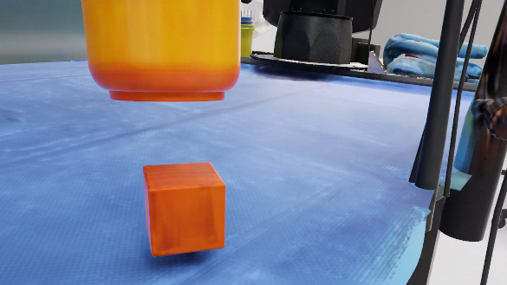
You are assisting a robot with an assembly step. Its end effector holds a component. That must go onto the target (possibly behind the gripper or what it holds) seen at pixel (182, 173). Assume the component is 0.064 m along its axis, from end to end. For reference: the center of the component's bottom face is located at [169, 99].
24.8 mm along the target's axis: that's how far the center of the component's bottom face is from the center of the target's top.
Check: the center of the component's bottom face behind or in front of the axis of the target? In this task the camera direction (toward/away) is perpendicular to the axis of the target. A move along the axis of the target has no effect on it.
Behind

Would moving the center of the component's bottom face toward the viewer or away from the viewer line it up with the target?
Toward

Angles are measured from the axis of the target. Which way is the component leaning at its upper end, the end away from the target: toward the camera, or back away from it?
Back away from it

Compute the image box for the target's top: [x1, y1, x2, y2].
[141, 160, 227, 189]

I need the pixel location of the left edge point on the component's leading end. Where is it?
[110, 98]

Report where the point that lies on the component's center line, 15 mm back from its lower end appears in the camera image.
[166, 53]

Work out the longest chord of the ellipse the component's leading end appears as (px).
115

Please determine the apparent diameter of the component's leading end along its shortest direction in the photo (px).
5

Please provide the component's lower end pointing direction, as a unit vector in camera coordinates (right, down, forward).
[-0.02, 0.97, 0.24]

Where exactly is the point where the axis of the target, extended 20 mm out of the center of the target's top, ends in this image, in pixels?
[181, 117]

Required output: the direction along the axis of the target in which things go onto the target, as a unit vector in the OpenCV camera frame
[-0.06, 0.93, 0.36]

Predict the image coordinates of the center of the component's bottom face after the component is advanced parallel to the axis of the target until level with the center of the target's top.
[171, 166]

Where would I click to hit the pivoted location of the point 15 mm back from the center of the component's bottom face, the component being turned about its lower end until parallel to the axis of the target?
[167, 53]
